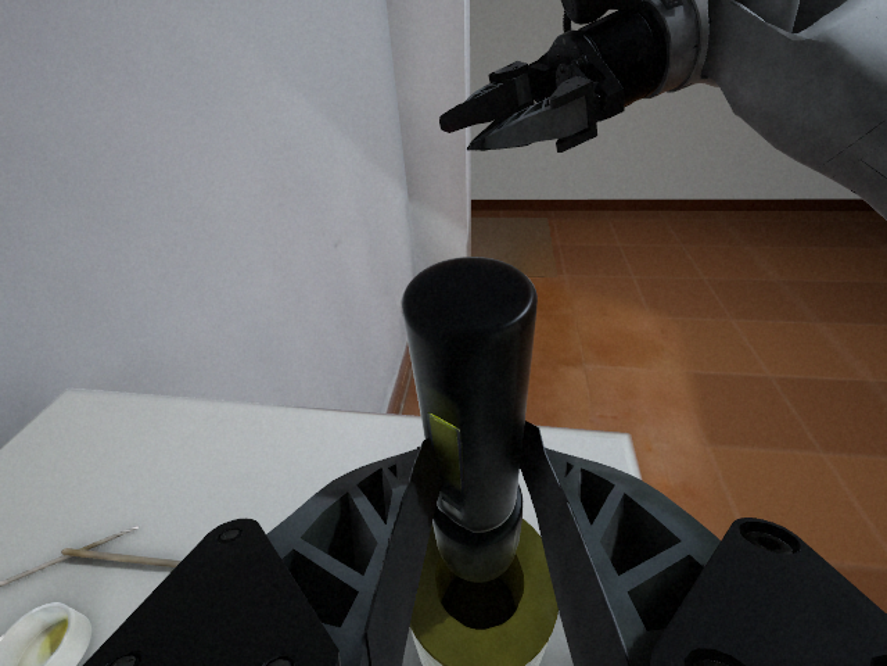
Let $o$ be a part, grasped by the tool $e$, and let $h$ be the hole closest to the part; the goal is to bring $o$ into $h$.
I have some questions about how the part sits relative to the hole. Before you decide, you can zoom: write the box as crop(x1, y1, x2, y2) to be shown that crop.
crop(340, 186, 820, 666)
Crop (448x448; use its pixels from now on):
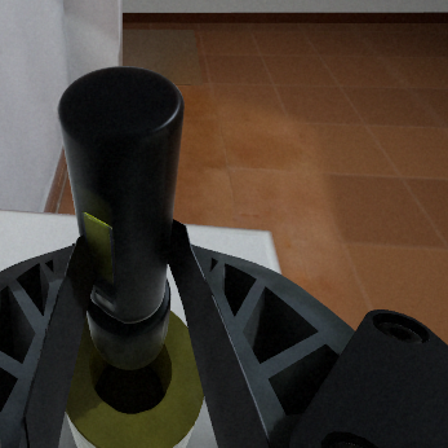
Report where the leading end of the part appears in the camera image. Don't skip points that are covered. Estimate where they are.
(128, 329)
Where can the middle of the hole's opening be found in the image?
(130, 364)
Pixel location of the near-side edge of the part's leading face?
(127, 370)
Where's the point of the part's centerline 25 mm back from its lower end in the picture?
(127, 302)
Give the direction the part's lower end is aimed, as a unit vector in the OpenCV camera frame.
[0.07, 0.73, 0.67]
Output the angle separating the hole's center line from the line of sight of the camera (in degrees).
19°
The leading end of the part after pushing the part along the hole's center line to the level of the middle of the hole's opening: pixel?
(128, 335)
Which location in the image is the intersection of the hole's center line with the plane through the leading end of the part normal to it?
(130, 358)
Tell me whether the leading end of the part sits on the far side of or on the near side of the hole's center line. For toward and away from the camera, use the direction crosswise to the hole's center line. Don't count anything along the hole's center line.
Far side
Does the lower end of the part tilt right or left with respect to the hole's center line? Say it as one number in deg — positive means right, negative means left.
1
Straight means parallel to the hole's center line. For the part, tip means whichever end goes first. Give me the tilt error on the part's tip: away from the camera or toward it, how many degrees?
Away from the camera, 3°
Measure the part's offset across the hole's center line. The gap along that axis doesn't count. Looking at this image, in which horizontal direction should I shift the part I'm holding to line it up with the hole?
To the right.
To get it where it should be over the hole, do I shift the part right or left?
right
